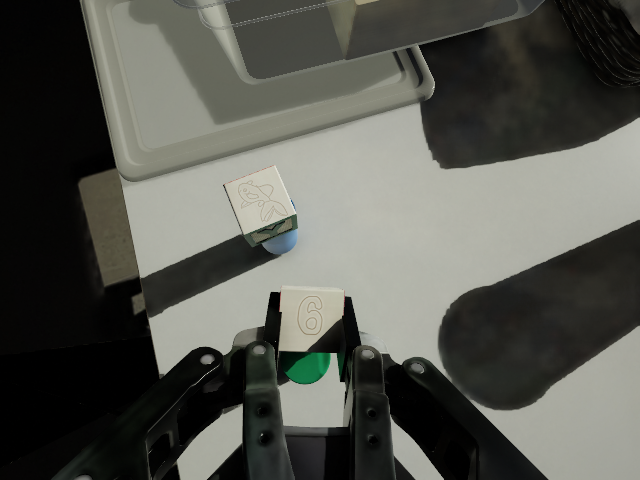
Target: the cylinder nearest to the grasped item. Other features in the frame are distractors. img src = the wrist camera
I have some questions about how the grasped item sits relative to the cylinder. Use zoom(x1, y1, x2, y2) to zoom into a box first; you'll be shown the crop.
zoom(210, 200, 440, 430)
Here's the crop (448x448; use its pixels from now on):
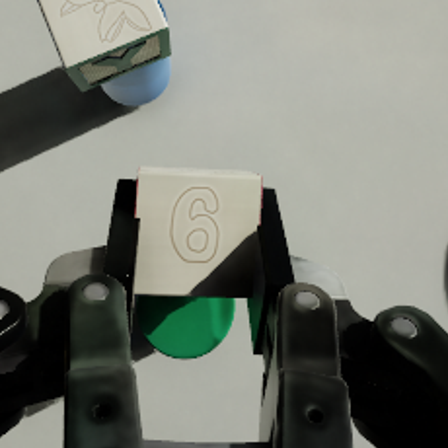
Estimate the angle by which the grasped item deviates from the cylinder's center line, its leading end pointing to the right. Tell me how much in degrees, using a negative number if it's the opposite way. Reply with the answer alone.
-3
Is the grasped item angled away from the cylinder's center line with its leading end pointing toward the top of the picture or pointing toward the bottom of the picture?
up
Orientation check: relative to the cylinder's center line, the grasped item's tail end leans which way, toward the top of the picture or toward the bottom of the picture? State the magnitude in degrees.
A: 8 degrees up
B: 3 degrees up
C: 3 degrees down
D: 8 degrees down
D
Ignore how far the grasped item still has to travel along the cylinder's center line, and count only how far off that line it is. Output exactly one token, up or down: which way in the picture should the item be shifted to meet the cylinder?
down
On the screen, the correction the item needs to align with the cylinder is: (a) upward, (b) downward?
(b) downward
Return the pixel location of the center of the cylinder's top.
(185, 305)
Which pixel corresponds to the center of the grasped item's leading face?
(189, 220)
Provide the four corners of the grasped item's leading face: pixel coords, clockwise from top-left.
(138, 166), (245, 170), (240, 274), (132, 271)
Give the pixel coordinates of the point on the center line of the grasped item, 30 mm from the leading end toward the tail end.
(197, 235)
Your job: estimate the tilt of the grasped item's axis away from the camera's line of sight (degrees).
8 degrees
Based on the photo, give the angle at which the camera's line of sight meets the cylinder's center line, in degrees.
6 degrees
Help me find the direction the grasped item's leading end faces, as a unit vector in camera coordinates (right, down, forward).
[-0.10, 0.09, 0.99]
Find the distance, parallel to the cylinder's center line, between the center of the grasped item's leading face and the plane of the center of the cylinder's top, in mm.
Unclear when looking along the axis: probably 0 to 12 mm. A side view would help.
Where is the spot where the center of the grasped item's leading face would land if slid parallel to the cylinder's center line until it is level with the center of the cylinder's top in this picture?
(189, 220)
